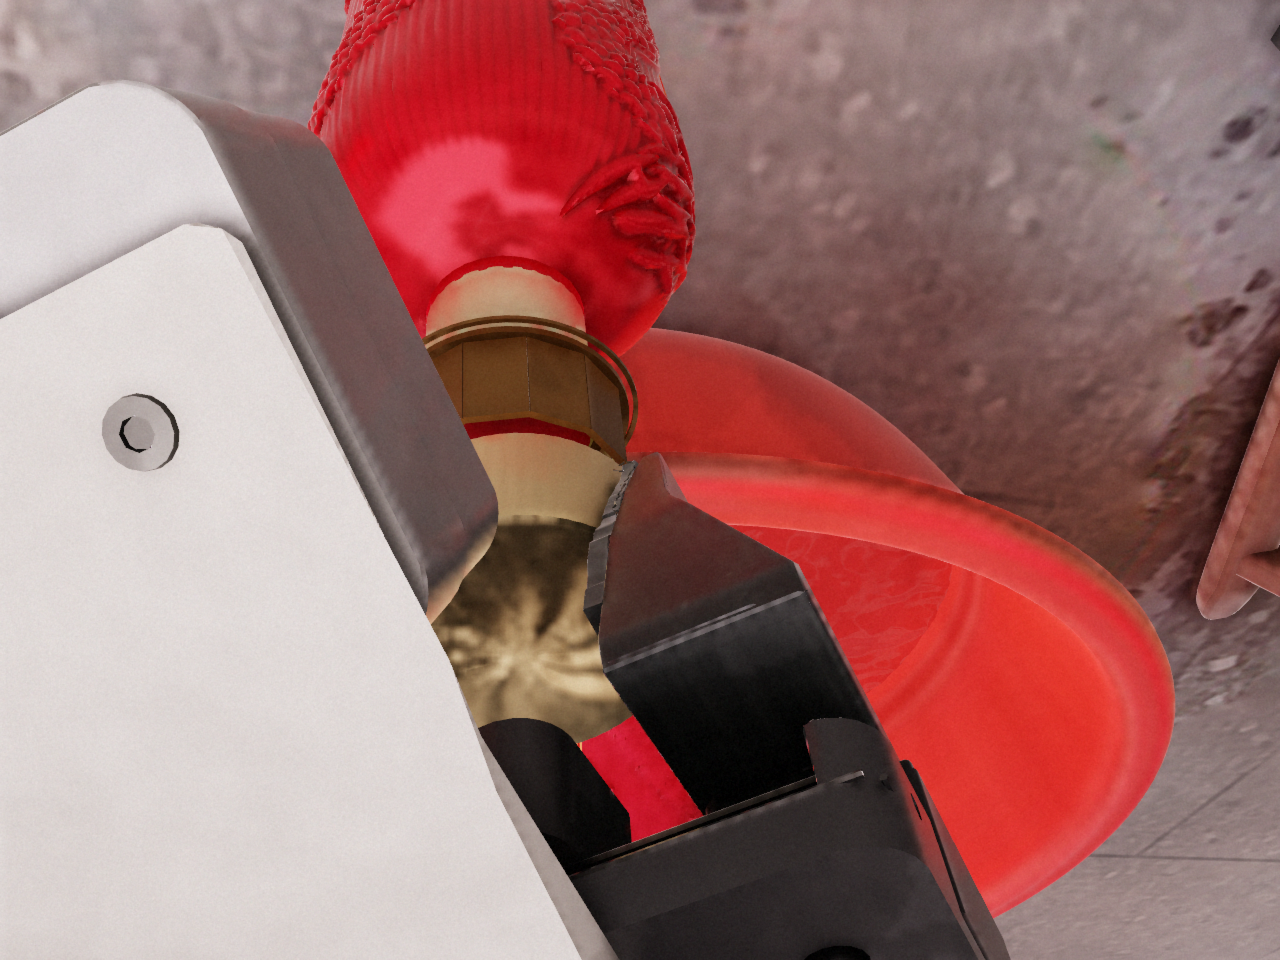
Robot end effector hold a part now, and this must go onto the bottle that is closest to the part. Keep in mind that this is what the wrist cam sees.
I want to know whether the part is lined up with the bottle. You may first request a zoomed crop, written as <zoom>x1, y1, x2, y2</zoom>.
<zoom>320, 230, 840, 750</zoom>
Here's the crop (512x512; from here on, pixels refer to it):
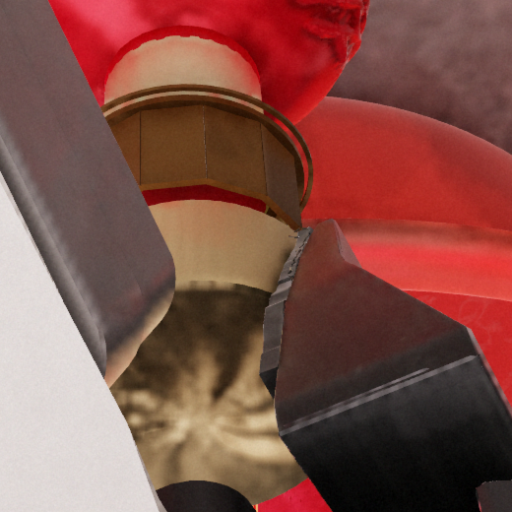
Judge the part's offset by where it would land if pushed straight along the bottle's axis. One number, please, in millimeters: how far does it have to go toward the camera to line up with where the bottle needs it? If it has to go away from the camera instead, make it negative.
-2.4 mm
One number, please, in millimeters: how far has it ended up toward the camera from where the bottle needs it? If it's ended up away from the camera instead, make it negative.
+2.4 mm
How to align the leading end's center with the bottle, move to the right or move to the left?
Left
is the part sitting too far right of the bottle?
yes
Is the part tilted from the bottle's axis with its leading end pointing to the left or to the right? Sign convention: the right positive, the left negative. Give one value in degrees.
0
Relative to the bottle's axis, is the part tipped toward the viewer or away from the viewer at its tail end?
Toward
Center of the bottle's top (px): (189, 261)
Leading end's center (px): (195, 317)
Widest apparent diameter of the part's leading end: 286 px
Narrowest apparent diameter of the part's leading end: 222 px
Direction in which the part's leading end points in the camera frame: [-0.10, -0.58, 0.81]
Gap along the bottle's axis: 14.3 mm
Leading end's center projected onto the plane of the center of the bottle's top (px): (193, 252)
